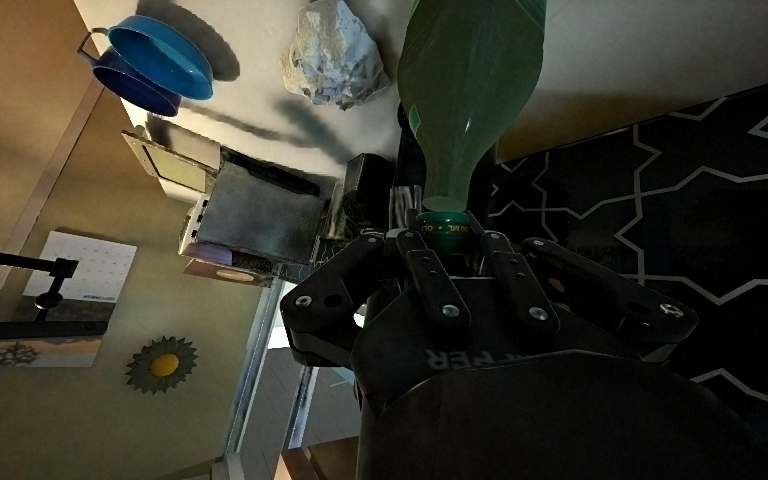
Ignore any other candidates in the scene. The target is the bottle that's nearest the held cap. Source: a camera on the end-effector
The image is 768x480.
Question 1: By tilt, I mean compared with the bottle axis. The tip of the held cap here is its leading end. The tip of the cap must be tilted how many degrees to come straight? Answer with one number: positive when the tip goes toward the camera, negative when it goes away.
-10°
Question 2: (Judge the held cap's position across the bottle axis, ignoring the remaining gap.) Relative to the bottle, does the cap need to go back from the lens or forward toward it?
Forward toward the lens, 7 mm.
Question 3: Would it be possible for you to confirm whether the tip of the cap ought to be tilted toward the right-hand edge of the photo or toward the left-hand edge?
It ought to be tilted toward the right-hand edge.
